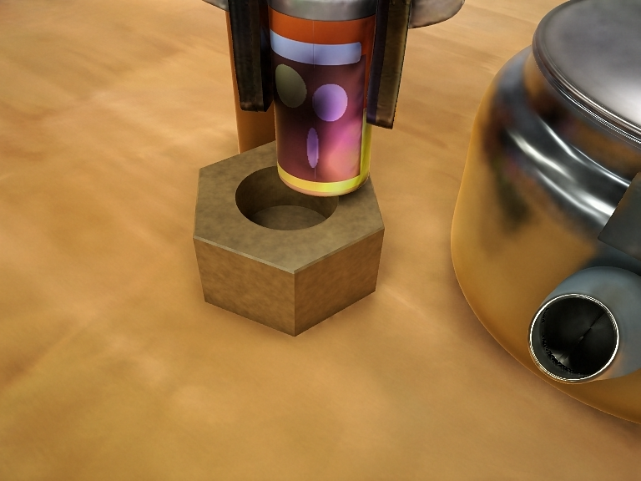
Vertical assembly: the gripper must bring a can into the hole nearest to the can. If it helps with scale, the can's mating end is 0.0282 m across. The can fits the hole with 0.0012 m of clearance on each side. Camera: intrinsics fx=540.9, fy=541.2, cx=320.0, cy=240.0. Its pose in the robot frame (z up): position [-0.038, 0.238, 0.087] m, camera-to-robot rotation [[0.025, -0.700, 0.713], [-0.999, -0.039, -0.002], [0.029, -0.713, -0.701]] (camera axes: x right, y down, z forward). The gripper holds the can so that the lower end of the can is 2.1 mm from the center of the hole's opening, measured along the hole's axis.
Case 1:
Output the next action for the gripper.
Swing the can's back end 5 degrees closer to the camera, pivoting on its lower end. Shift the can 11 mm left and 8 mm closer to the camera. Then slide it straight in.
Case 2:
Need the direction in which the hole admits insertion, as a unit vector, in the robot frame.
[0.00, 0.00, -1.00]
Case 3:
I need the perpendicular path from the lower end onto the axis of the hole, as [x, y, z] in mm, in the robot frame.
[-8.2, 10.4, 0.0]
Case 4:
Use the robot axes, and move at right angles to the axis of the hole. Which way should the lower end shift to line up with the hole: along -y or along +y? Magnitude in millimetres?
+y, 10 mm
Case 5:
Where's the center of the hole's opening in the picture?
(287, 195)
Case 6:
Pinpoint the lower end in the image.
(322, 174)
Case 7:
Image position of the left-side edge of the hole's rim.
(234, 194)
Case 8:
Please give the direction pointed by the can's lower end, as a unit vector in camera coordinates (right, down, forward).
[-0.04, 0.78, 0.63]
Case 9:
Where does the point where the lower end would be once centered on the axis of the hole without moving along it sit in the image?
(287, 190)
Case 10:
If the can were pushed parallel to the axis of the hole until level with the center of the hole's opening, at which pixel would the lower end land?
(322, 179)
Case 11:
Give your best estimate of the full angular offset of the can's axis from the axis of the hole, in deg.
5 degrees
